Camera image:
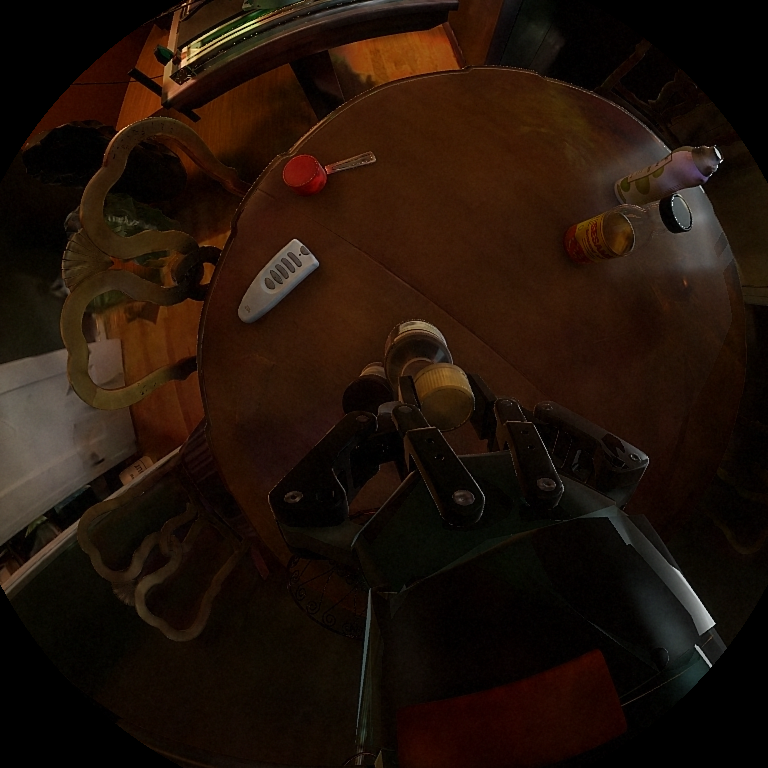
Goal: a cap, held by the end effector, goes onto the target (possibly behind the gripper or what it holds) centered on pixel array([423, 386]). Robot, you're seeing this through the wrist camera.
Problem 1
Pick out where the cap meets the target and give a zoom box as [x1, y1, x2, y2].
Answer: [370, 340, 480, 450]
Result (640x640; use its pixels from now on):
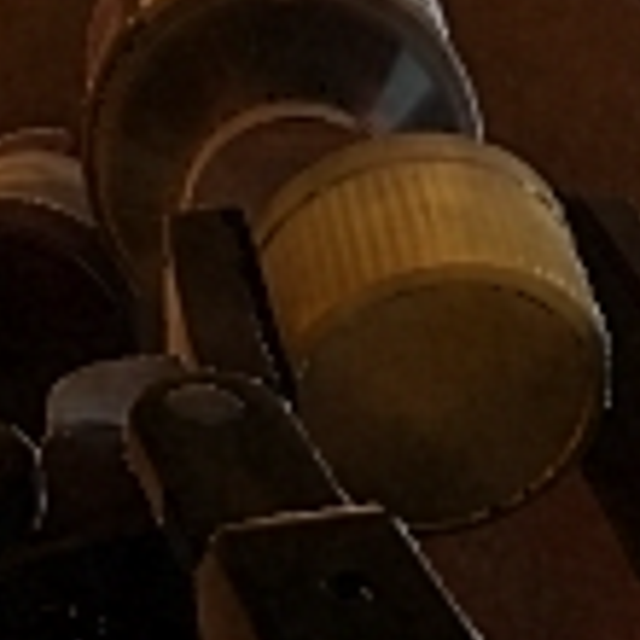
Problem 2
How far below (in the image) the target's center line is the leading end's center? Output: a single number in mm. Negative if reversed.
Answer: -2.5
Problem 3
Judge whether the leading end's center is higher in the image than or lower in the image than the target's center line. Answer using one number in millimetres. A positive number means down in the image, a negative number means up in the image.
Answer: -2.5
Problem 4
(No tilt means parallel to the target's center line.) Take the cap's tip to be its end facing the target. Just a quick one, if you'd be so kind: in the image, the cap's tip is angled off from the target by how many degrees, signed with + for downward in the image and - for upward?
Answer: -22°
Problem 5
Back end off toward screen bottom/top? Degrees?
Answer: Toward screen bottom, 22°
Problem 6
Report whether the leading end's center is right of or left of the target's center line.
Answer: right
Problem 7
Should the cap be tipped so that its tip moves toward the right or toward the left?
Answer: Its tip should move toward the right.
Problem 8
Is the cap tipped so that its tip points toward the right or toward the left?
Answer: Its tip points toward the left.
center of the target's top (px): (314, 270)
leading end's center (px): (404, 280)
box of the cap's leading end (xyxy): [236, 131, 569, 412]
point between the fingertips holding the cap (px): (390, 287)
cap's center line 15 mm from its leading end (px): (430, 379)
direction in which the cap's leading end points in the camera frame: [-0.01, -0.58, 0.81]
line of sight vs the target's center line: 15°
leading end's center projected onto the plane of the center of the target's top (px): (391, 247)
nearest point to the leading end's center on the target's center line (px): (321, 304)
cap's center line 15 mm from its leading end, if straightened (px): (422, 323)
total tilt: 22°
